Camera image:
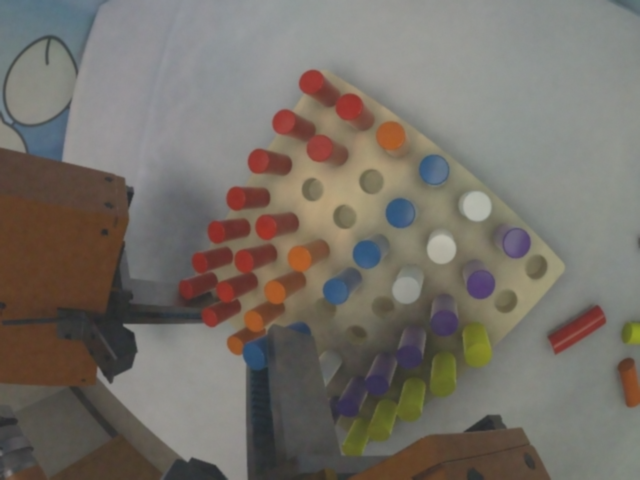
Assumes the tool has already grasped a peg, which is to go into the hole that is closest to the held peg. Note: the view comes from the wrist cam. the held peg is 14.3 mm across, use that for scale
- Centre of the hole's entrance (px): (325, 307)
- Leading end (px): (301, 332)
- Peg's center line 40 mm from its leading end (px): (253, 356)
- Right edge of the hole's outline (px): (336, 309)
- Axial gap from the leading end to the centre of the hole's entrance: 30 mm
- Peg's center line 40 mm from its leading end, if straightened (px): (264, 365)
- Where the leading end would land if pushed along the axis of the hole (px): (321, 314)
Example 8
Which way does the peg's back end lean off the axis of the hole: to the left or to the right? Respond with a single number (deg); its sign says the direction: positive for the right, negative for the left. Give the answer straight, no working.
-9.4
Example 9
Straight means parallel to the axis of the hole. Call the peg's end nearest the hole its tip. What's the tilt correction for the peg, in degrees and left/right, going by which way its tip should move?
9.4° left
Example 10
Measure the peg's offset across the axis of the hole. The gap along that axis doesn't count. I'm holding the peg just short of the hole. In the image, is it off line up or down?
down
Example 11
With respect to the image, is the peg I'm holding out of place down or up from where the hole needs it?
down
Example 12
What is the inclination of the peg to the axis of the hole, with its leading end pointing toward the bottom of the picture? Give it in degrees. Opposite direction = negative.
4.0
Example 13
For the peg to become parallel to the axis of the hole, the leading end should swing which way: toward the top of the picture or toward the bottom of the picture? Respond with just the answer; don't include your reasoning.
Up
